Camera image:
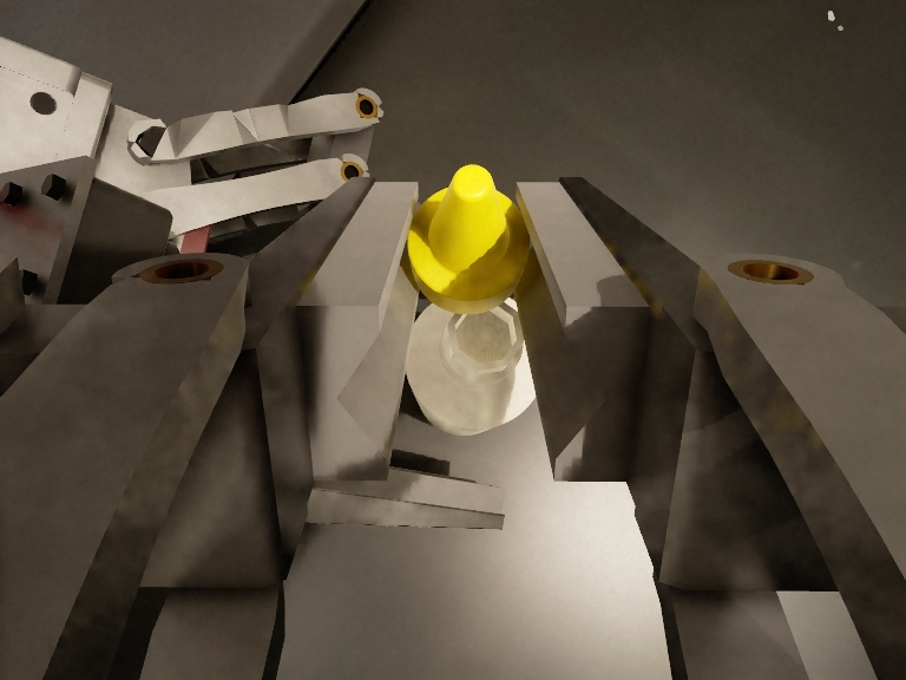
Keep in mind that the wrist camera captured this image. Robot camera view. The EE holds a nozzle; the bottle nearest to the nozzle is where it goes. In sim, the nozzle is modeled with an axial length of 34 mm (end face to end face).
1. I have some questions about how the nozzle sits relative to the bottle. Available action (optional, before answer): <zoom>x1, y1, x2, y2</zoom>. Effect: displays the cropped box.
<zoom>320, 110, 640, 430</zoom>
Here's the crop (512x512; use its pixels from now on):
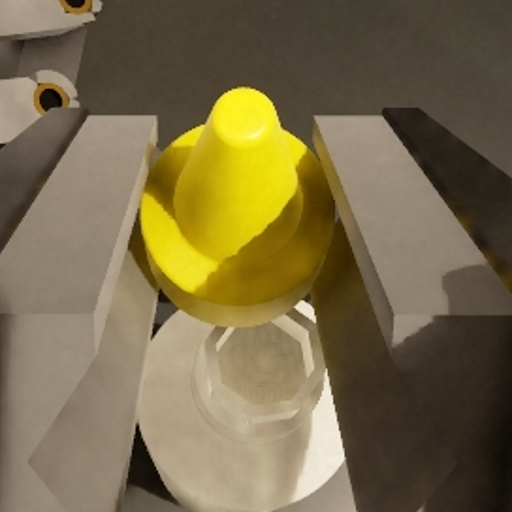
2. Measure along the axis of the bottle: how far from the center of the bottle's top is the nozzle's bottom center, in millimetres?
Hard to tell when looking along the axis: roughly 5 to 19 mm. A side view would help.
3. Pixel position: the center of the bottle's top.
(264, 356)
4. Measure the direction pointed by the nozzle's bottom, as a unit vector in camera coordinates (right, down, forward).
[0.00, 0.19, 0.98]
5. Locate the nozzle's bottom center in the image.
(235, 242)
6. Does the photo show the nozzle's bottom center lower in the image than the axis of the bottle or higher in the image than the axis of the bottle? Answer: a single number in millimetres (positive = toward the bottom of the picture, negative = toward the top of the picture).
-10.4
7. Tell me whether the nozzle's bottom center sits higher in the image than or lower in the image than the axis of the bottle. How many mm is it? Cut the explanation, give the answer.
higher, 10.4 mm
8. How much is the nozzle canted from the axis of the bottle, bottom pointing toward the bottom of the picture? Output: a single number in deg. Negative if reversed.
1.9
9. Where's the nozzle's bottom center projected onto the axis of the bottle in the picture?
(274, 334)
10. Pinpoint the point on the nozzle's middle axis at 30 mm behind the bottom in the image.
(242, 134)
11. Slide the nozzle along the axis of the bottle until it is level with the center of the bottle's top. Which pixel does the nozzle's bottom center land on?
(230, 273)
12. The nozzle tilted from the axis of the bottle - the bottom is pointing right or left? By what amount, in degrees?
right, 1.3 degrees
